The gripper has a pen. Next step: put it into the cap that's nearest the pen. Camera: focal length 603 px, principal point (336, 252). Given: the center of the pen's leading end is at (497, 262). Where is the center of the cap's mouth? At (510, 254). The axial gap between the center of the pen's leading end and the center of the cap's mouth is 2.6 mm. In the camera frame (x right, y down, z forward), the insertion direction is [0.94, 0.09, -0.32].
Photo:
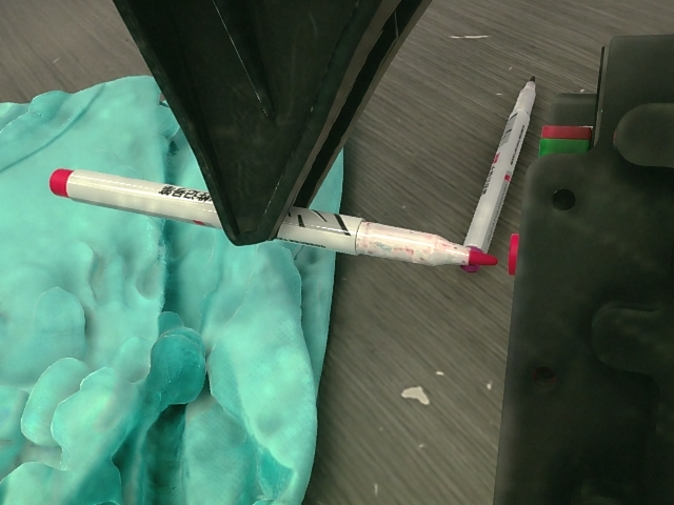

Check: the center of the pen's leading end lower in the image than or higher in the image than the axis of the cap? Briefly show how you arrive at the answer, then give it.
Leading end at (497, 262), cap at (510, 254)
Gap along the axis ≈ 2.6 mm
Pushed straight in, it lands at (508, 263)
Its miss has a component of 8.4 px down in the image
Scale that way ≈ 3.95 px/mm
Offset = 8.4 / 3.95 = 2.1 mm
Final answer: lower

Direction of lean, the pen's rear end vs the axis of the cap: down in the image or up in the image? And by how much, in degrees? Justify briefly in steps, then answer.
Leading end at (497, 262)
50 mm back along its center line: (312, 228)
If it were straight, that would be at (312, 245)
The difference has a component of 16.8 px up in the image
At about 3.62 px/mm, that's 16.8 / 3.62 = 4.6 mm
Its rear end leans asin(4.6 / 50) = 5° that way, so its leading end points down in the image
Final answer: 5° up

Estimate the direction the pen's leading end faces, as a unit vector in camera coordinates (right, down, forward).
[0.94, 0.18, -0.29]
